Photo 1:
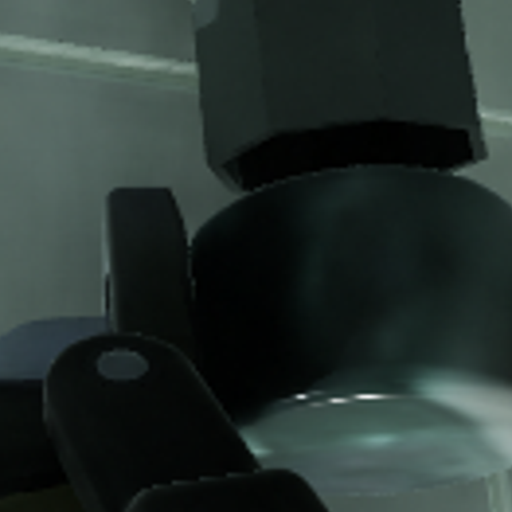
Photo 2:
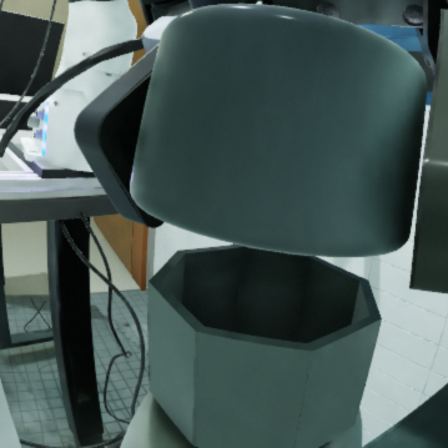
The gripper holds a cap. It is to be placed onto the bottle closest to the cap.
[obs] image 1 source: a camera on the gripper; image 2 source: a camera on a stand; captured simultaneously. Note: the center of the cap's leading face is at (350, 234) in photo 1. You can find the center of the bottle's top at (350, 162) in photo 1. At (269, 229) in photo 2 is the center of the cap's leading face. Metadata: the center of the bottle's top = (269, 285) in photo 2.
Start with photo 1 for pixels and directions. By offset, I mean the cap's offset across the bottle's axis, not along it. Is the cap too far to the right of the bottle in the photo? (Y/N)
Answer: N

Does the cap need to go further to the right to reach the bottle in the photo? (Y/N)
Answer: Y

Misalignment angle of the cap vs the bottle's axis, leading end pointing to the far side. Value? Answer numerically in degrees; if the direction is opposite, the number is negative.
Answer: 10

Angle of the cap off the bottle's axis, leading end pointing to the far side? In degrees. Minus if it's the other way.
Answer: 10
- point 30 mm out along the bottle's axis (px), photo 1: (389, 444)
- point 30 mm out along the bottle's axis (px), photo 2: (301, 62)
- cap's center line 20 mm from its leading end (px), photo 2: (294, 81)
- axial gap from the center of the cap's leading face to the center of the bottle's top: 8.0 mm
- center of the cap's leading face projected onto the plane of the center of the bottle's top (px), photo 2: (262, 283)
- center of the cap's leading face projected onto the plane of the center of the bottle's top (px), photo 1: (340, 162)
